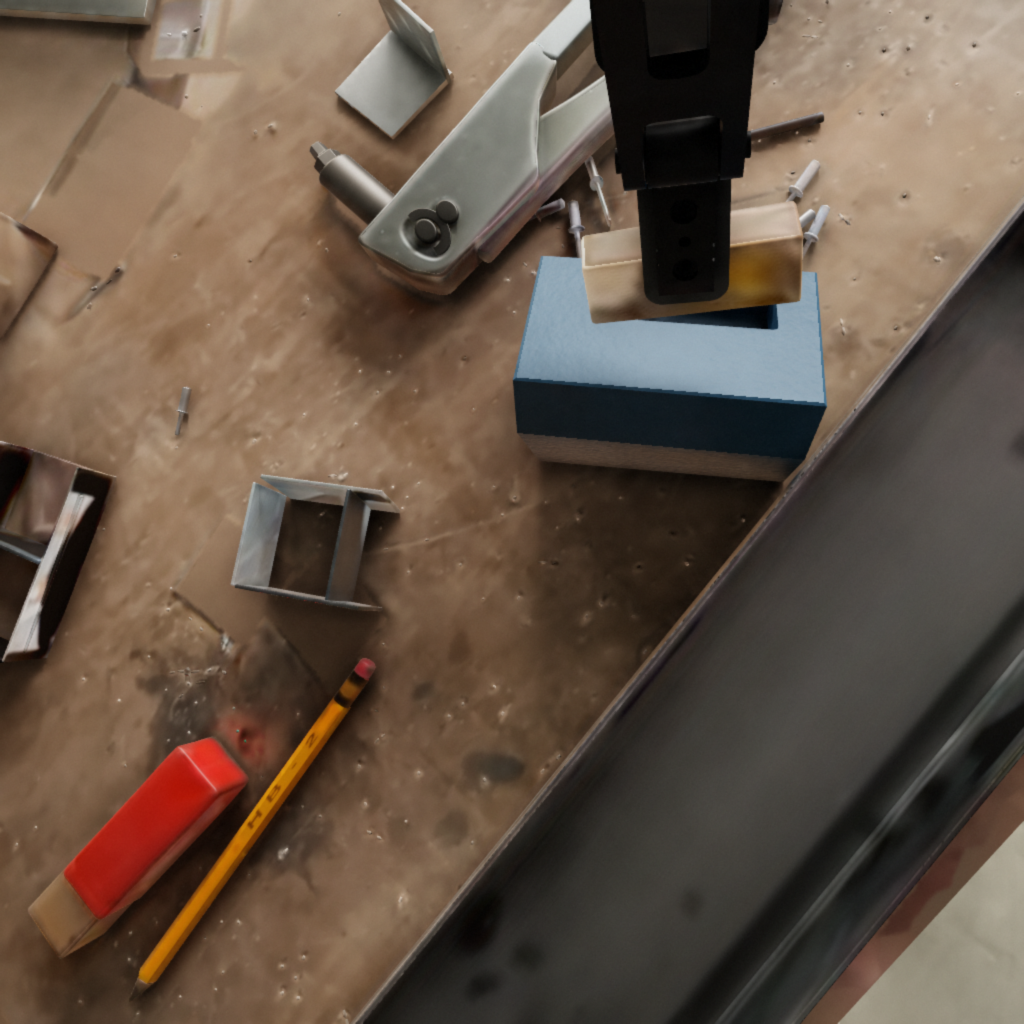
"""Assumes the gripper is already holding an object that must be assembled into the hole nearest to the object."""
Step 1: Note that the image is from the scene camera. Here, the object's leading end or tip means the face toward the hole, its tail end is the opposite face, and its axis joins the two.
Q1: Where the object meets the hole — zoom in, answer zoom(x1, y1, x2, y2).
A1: zoom(440, 120, 860, 540)
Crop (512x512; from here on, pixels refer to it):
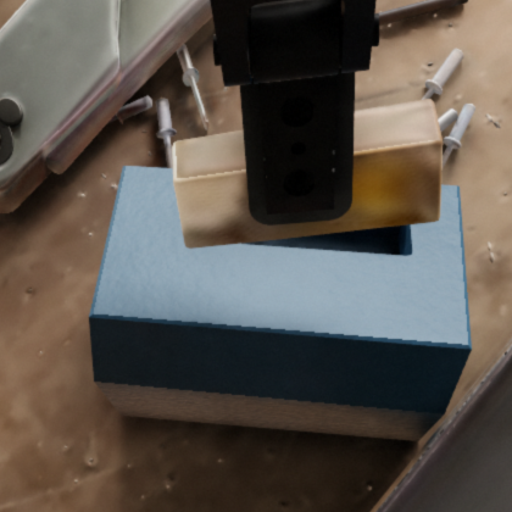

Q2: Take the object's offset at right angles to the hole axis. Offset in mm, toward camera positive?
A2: 30.2 mm

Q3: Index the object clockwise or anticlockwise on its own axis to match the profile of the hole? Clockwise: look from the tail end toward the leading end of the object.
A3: clockwise

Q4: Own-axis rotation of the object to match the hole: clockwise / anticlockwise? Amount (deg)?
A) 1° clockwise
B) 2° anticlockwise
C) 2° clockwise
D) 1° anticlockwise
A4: C

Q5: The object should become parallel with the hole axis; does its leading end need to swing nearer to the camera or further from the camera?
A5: further

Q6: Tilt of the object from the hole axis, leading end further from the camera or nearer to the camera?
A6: nearer
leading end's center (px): [305, 216]
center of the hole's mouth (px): [295, 222]
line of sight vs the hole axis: 49°
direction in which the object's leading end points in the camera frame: [0.24, 0.64, 0.73]

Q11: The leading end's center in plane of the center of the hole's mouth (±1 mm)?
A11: no
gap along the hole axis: 27.8 mm
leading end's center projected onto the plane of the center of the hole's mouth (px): [291, 299]
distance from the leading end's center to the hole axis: 30.2 mm
